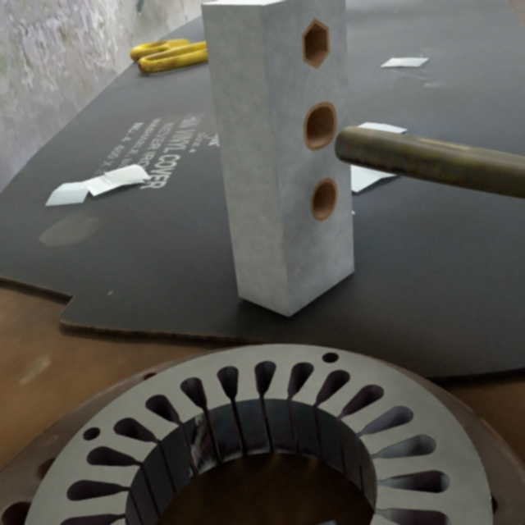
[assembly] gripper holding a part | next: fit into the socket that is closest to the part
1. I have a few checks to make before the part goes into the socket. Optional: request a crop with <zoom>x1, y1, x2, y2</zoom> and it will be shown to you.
<zoom>260, 60, 470, 270</zoom>
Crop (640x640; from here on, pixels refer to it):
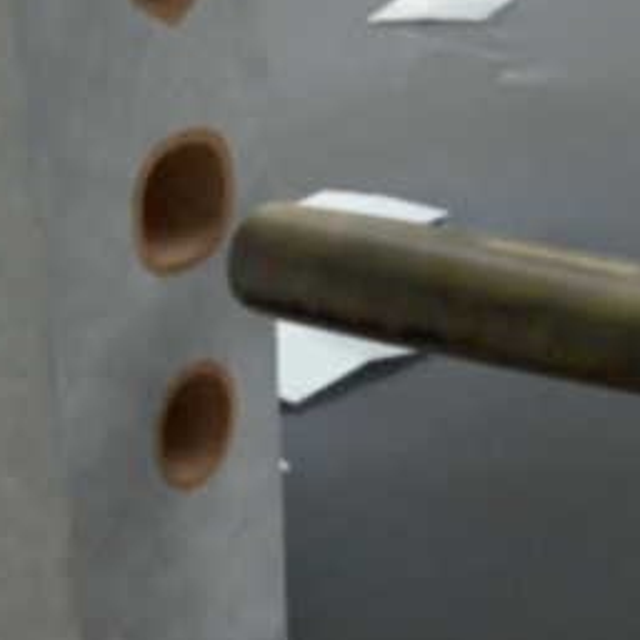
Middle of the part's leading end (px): (249, 254)
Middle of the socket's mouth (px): (184, 202)
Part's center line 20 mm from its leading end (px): (418, 286)
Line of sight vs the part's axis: 56 degrees
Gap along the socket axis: 6.5 mm
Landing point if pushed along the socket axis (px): (199, 245)
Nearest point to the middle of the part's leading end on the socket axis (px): (235, 210)

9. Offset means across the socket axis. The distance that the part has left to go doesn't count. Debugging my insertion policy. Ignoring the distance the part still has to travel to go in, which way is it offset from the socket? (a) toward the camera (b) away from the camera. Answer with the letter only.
b

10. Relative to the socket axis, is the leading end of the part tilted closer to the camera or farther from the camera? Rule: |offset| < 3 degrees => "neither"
neither
